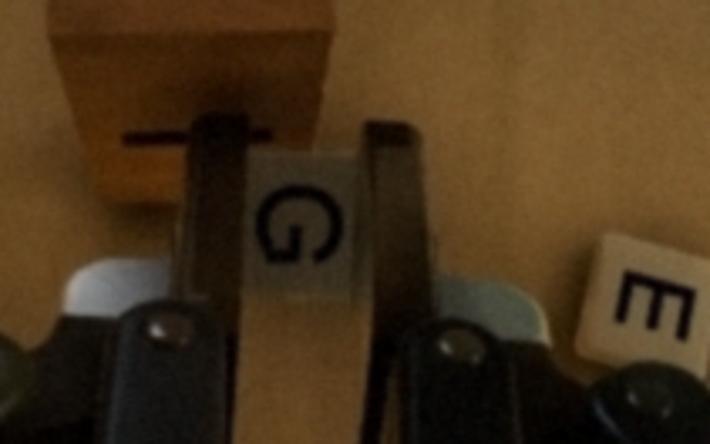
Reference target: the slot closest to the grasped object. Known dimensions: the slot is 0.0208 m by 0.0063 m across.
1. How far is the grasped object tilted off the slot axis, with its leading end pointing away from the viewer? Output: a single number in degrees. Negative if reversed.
-15
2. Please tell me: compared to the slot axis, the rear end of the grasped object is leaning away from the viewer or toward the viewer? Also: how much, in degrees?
15° away
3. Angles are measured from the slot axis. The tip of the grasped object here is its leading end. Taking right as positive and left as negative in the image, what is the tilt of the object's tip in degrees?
4°
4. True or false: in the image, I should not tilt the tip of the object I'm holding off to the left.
False
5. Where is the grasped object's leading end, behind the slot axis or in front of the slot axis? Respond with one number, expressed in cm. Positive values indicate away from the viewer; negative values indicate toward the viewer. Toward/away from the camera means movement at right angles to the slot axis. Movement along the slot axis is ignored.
-0.18
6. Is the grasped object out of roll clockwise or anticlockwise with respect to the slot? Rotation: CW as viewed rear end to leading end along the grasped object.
Anticlockwise
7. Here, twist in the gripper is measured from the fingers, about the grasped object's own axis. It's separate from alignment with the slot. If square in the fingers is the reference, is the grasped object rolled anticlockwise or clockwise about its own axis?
Anticlockwise
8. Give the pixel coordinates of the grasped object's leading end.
(303, 151)
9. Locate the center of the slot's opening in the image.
(197, 137)
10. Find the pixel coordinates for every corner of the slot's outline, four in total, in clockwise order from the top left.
(118, 132), (275, 128), (274, 142), (121, 147)
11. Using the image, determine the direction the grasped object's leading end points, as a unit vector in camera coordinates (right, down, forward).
[0.03, -0.99, 0.10]
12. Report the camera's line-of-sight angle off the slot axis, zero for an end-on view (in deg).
72
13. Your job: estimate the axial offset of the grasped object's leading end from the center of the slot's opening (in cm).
0.30
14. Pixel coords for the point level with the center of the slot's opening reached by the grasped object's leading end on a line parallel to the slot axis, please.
(302, 130)
